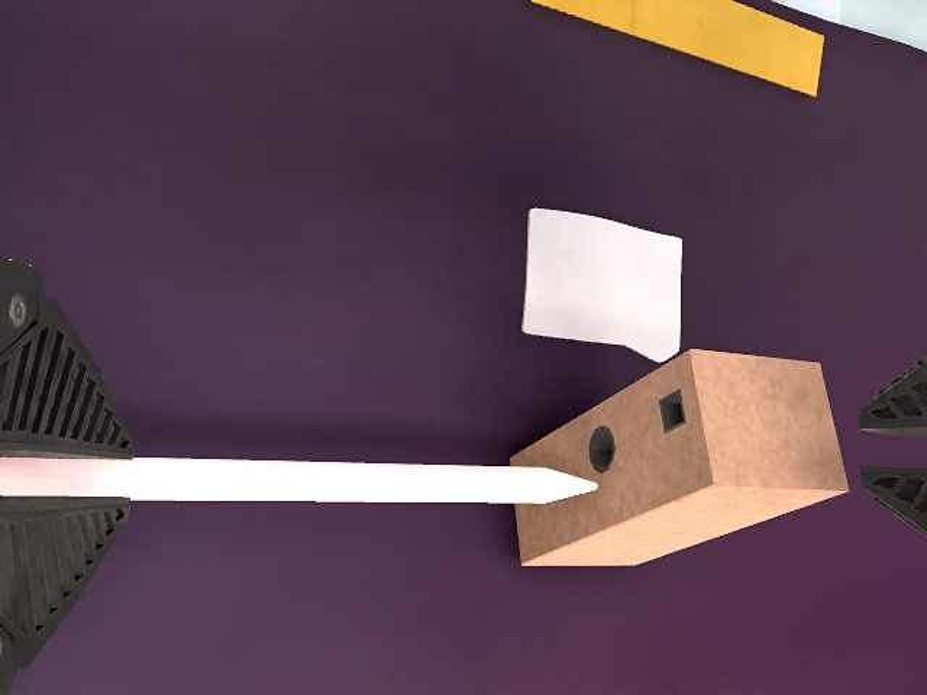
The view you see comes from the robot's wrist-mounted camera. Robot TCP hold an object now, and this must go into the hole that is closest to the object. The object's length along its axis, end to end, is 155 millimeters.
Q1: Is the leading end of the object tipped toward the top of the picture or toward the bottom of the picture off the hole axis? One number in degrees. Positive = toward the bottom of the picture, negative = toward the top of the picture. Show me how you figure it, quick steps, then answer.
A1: Leading end at [597, 486]
50 mm back along its center line: [412, 483]
If it were straight, that would be at [414, 479]
The difference has a component of 3.9 px toward the bottom of the picture
At about 4.38 px/mm, that's 3.9 / 4.38 = 0.9 mm
Its rear end leans asin(0.9 / 50) = 1° that way, so its leading end points toward the top of the picture
Final answer: -1
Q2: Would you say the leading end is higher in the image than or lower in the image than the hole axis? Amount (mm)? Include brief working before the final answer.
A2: Leading end at [597, 486], hole at [601, 449]
Gap along the axis ≈ 1.5 mm
Pushed straight in, it lands at [601, 486]
Its miss has a component of 37.1 px toward the bottom of the picture
Scale that way ≈ 3.99 px/mm
Offset = 37.1 / 3.99 = 9.3 mm
Final answer: lower, 9.3 mm
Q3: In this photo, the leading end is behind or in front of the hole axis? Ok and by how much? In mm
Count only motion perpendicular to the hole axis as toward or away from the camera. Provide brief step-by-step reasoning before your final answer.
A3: Leading end at [597, 486], hole at [601, 449]
Gap along the axis ≈ 1.5 mm
Pushed straight in, it lands at [601, 486]
Its miss has a component of 1.4 px toward the viewer
Scale that way ≈ 2.22 px/mm
Offset = 1.4 / 2.22 = 0.6 mm
Final answer: in front, 0.6 mm
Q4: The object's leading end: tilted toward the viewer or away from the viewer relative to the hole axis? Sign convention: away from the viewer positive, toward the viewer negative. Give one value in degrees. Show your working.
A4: If it were straight, the object would be seen about 57° from end-on
It's seen about 57° from end-on
Its rear end leans 57 - 57 = 0°
Final answer: 0
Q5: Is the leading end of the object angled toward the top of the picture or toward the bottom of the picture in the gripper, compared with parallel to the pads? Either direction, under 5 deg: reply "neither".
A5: neither
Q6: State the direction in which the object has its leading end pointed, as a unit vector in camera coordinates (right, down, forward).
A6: [0.90, 0.07, 0.42]
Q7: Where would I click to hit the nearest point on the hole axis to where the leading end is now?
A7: [596, 448]
